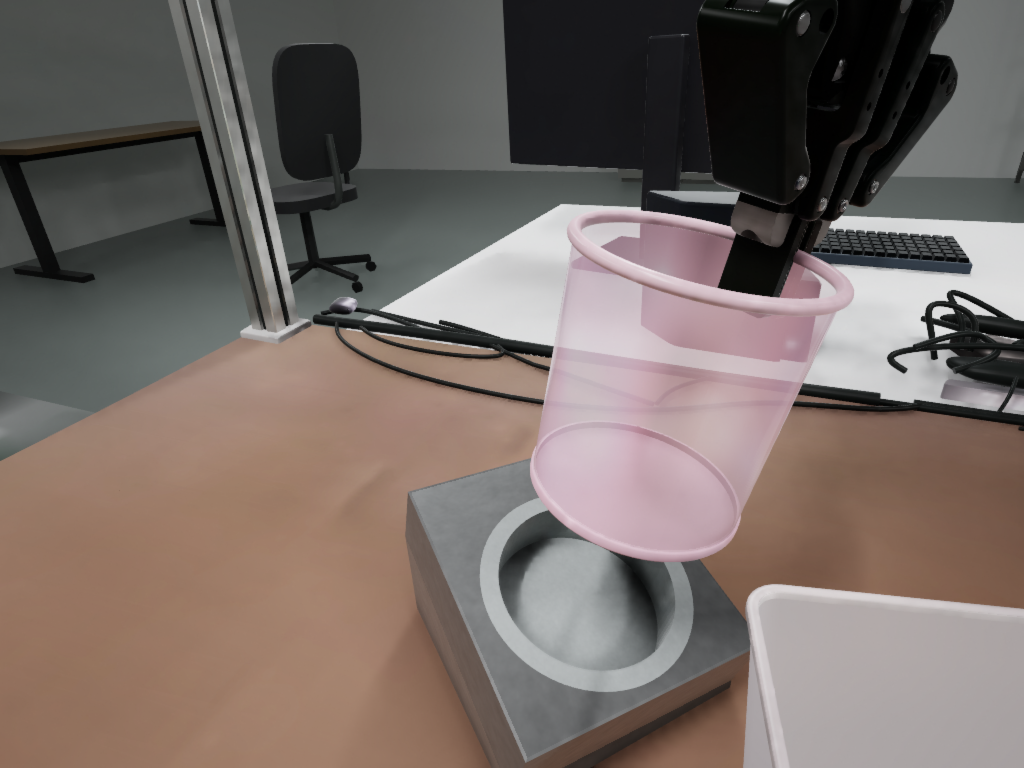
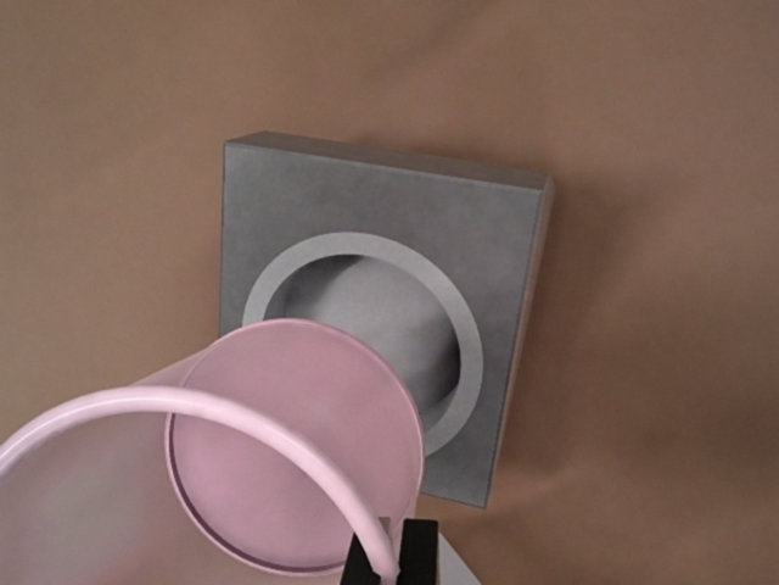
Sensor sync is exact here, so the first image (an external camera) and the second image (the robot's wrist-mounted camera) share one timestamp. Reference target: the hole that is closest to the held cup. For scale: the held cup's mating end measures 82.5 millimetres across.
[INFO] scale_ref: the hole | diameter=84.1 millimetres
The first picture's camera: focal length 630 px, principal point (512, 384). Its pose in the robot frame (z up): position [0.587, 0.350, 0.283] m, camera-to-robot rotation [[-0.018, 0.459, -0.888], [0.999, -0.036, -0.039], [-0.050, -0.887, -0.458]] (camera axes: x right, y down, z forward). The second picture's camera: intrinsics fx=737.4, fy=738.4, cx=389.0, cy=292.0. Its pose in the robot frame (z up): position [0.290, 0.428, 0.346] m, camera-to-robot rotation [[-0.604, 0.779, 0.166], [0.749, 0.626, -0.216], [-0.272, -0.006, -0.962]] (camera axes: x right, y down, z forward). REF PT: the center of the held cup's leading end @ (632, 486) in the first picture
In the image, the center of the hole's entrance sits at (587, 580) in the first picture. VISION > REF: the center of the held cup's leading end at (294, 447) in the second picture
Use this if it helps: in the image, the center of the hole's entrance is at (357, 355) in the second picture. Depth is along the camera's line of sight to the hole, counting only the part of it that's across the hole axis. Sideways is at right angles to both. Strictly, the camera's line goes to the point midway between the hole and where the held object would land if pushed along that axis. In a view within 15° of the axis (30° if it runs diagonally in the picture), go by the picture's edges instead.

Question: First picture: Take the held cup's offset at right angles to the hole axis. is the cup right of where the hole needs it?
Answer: yes
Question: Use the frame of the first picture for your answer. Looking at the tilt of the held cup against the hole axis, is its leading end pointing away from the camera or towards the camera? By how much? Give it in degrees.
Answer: 12° towards
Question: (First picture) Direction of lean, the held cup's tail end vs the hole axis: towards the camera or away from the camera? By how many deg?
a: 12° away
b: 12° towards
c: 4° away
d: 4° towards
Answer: a
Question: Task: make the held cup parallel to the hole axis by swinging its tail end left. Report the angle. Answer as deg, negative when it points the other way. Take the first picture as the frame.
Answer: -5
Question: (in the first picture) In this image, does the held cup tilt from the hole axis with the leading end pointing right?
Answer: Yes
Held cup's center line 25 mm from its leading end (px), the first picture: (649, 433)
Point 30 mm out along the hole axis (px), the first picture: (602, 543)
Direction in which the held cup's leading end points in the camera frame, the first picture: [-0.16, 0.87, 0.48]
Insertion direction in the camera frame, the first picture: [-0.15, 0.74, 0.66]
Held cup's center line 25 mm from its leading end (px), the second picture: (272, 478)
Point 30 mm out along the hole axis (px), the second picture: (333, 387)
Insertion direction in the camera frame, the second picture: [0.26, -0.31, 0.92]
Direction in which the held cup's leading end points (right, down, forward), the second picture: [0.12, -0.14, 0.98]
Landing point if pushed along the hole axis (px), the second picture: (360, 358)
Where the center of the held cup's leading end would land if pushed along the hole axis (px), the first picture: (591, 581)
